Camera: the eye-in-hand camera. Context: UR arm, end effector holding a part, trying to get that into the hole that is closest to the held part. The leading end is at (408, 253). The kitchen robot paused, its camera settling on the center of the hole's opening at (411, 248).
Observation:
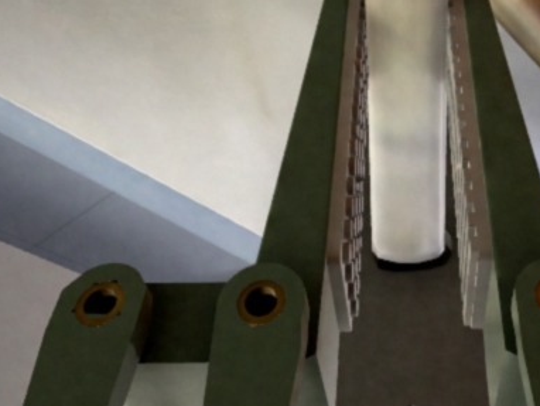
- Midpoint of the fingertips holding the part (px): (406, 29)
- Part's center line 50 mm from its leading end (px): (407, 142)
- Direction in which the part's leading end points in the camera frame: [0.02, 0.74, 0.67]
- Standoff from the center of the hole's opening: 10.7 mm
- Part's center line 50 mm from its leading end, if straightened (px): (384, 152)
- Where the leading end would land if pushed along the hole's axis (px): (412, 270)
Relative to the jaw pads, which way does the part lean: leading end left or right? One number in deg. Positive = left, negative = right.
1
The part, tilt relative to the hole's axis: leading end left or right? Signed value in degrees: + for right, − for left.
-7
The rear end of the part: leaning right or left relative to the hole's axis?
Right
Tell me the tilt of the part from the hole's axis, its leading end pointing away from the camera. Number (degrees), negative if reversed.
-2
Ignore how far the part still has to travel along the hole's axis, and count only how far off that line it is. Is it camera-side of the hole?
Yes.
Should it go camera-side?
No.
